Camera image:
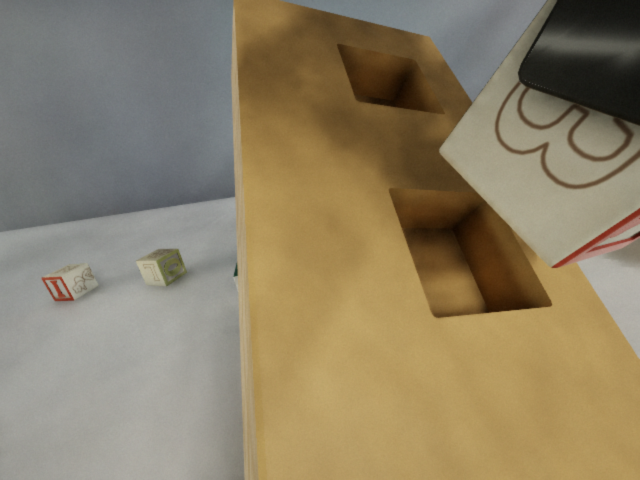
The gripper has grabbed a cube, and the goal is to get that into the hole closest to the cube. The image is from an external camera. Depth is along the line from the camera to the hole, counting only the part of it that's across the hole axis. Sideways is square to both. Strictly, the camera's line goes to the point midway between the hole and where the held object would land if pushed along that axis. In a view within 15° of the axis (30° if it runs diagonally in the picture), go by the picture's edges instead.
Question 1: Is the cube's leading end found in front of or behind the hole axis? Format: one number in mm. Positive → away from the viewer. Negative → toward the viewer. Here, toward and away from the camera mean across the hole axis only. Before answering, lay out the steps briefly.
Leading end at (526, 200), hole at (467, 244)
Gap along the axis ≈ 15.5 mm
Pushed straight in, it lands at (474, 240)
Its miss has a component of 8.4 px away from the viewer
Scale that way ≈ 2.71 px/mm
Offset = 8.4 / 2.71 = 3.1 mm
Answer: +3.1
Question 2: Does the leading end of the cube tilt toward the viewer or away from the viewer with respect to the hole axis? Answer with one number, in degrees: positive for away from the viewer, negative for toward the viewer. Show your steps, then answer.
If it were straight, the cube would be seen about 62° from end-on
It's seen about 73° from end-on
Its tail end leans 73 - 62 = 11° away from the viewer, so its leading end points toward the viewer
Answer: -11
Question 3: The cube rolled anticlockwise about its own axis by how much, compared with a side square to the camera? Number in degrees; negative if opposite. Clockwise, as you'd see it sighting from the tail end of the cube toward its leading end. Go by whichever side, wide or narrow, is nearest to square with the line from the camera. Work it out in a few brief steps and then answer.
Across its leading end, its midline runs from (477, 155) to (589, 259)
Square to the camera, that would run from (467, 155) to (595, 254)
So it's rolled about 17° clockwise
Answer: -17
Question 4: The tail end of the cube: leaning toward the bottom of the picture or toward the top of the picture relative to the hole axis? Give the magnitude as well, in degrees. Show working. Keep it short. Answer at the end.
Leading end at (526, 200)
10 mm back along its center line: (571, 160)
If it were straight, that would be at (572, 165)
The difference has a component of 4.9 px toward the top of the picture
At about 6.01 px/mm, that's 4.9 / 6.01 = 0.8 mm
Its tail end leans asin(0.8 / 10) = 5° that way, so its leading end points toward the bottom of the picture
Answer: up, 5 degrees
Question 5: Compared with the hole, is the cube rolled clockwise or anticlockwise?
anticlockwise
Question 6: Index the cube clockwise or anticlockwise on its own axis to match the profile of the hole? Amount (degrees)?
clockwise, 12 degrees
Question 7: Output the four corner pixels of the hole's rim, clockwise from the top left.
(387, 187), (490, 193), (554, 306), (433, 318)
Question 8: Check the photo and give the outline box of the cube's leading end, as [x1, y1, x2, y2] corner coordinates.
[434, 150, 618, 272]
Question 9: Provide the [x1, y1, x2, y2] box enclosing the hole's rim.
[387, 187, 554, 318]
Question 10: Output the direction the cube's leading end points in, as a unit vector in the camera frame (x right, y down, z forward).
[-0.35, 0.64, 0.69]
